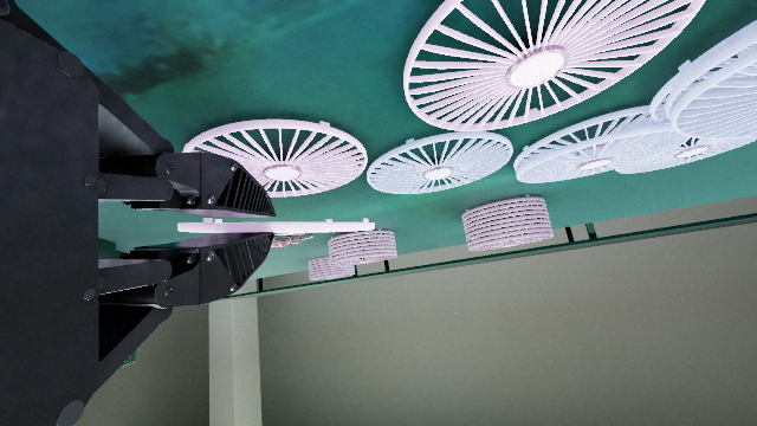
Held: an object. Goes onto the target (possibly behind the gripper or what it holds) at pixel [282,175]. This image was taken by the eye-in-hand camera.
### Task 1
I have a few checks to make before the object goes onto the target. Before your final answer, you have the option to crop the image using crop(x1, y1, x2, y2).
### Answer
crop(150, 80, 380, 310)
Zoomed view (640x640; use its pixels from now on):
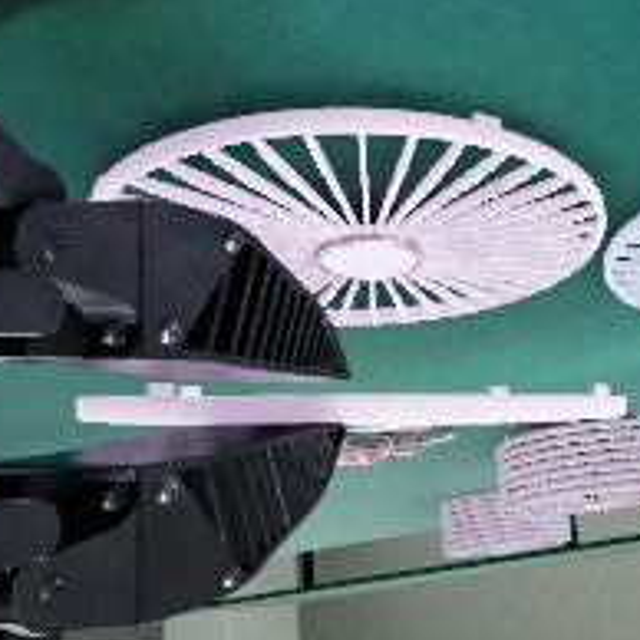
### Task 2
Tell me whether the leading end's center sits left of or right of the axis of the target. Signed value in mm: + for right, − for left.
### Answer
-0.7
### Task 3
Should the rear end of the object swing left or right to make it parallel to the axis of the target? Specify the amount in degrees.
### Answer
Right, 4°
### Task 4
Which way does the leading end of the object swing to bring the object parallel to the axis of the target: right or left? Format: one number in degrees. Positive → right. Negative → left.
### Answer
-4
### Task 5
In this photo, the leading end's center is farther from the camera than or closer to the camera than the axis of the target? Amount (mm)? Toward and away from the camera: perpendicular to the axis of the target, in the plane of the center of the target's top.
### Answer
Unclear from this view: probably between 11.0 mm closer and 0.0 mm. I'd look again from closer, or from another side.
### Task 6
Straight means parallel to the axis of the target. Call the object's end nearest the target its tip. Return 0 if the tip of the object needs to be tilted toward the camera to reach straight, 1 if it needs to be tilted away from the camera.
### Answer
1
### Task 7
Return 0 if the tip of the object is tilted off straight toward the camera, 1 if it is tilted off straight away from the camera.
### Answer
0
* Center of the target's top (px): (369,264)
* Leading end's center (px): (374,385)
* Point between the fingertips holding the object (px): (286,400)
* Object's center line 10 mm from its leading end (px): (374,420)
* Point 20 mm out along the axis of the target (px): (373,328)
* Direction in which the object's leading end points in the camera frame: [0.00, -1.00, 0.03]
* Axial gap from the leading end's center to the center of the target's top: 37.9 mm
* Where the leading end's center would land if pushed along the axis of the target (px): (366,259)
